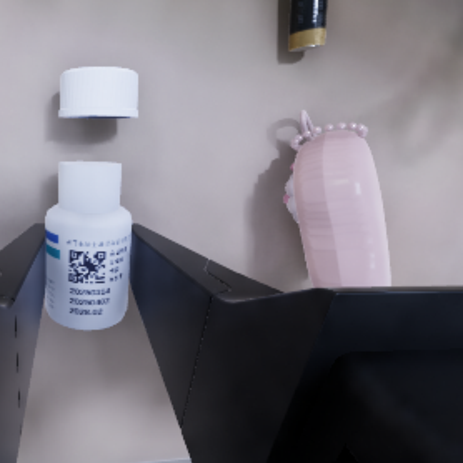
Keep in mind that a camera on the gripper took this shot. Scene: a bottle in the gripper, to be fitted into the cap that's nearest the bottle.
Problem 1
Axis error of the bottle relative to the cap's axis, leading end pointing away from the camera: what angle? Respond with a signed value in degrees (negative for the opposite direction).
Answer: 2
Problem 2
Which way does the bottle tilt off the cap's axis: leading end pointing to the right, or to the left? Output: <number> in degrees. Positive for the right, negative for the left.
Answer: 1
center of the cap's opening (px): (98, 117)
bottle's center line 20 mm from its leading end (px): (88, 226)
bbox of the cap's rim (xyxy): [64, 115, 131, 118]
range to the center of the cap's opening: 10.7 cm
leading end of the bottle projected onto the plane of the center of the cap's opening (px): (91, 116)
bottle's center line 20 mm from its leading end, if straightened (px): (89, 226)
